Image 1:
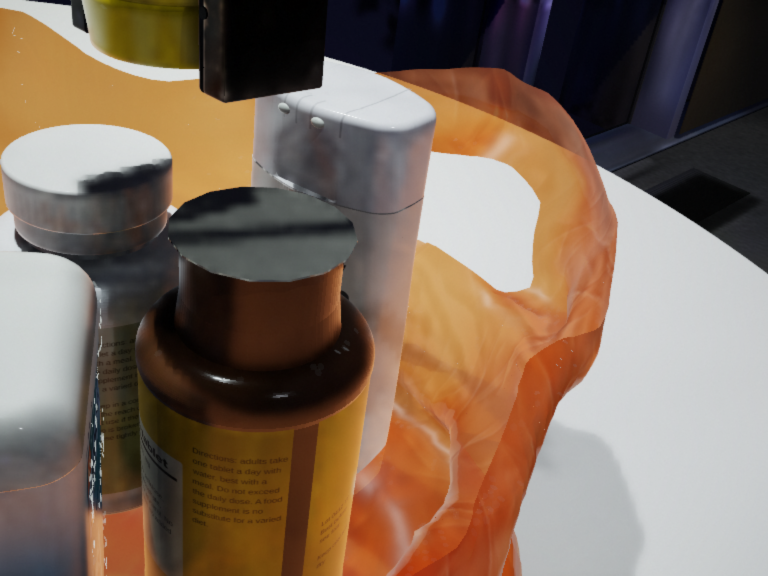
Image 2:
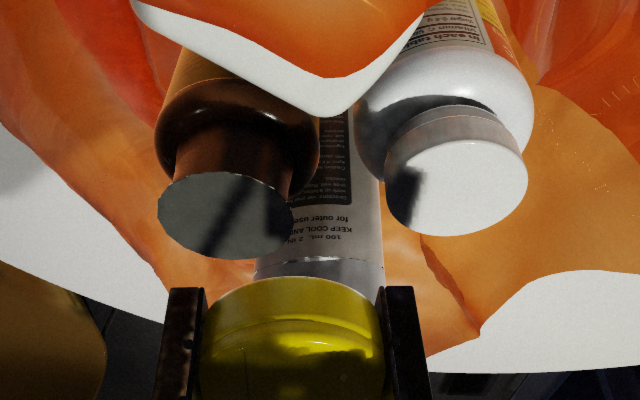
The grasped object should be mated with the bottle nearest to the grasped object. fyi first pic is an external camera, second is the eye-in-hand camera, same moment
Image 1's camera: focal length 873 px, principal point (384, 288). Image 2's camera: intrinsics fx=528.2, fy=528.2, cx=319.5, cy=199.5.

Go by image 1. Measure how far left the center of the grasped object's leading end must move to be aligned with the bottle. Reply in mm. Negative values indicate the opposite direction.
-12.9

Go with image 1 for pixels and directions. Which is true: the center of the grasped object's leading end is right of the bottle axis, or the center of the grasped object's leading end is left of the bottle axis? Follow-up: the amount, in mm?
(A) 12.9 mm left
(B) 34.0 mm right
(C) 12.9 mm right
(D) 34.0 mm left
A

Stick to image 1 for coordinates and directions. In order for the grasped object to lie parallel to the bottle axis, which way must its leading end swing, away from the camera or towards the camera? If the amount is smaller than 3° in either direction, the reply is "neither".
neither

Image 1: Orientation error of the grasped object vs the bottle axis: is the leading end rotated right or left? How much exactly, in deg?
5° right

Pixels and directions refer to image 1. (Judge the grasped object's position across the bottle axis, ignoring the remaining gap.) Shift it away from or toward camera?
Toward

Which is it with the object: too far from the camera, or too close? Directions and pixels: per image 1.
Too far from the camera, 14.5 mm.
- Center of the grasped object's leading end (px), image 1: (201, 32)
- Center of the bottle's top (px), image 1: (263, 229)
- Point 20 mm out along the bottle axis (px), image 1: (268, 134)
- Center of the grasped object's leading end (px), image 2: (292, 330)
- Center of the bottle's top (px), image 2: (226, 220)
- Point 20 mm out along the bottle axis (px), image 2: (215, 282)
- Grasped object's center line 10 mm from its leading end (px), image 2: (292, 371)
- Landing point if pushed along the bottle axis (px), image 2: (297, 218)
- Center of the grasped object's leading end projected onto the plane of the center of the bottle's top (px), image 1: (199, 192)

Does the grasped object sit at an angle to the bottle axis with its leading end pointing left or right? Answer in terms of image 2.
Left
